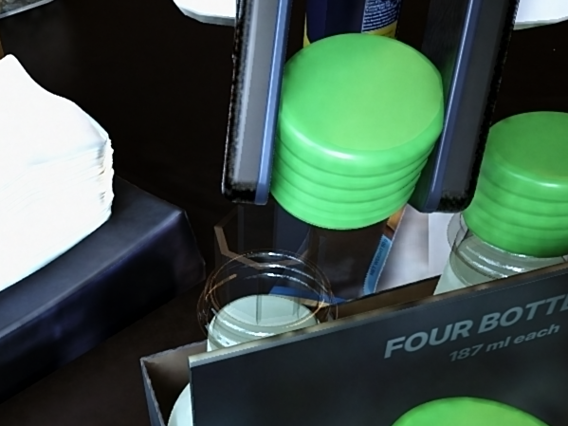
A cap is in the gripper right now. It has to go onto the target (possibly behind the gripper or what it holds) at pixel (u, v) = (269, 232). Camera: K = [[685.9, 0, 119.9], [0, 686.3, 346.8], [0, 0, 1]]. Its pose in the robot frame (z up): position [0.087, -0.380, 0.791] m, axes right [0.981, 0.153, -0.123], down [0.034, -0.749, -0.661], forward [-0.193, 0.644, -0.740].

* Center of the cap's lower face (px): [337, 169]
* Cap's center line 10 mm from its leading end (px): [350, 127]
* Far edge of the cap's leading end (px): [343, 111]
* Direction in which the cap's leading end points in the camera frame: [0.08, 0.42, 0.91]
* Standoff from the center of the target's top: 12.0 mm
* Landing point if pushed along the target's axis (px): [329, 225]
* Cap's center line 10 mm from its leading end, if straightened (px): [344, 115]
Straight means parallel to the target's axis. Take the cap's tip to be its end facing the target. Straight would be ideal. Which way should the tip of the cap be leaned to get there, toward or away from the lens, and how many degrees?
Toward the lens, 16°
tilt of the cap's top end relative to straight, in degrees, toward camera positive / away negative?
+16°
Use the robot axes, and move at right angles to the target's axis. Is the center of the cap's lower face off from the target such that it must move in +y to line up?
No
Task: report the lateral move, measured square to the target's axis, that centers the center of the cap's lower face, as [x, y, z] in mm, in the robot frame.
[-10.7, -1.8, 0.0]
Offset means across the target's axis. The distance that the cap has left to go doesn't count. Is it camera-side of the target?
No.
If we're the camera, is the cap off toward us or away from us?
away from us
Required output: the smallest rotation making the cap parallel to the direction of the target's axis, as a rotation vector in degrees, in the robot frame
[-17, -4, 0]
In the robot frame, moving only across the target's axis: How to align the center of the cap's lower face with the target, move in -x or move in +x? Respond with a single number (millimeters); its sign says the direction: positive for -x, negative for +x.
+10.7
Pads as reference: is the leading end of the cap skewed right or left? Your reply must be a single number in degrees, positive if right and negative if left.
0
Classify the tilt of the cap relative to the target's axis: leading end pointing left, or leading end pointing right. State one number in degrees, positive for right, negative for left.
-6
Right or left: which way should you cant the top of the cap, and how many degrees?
Left, 6 degrees
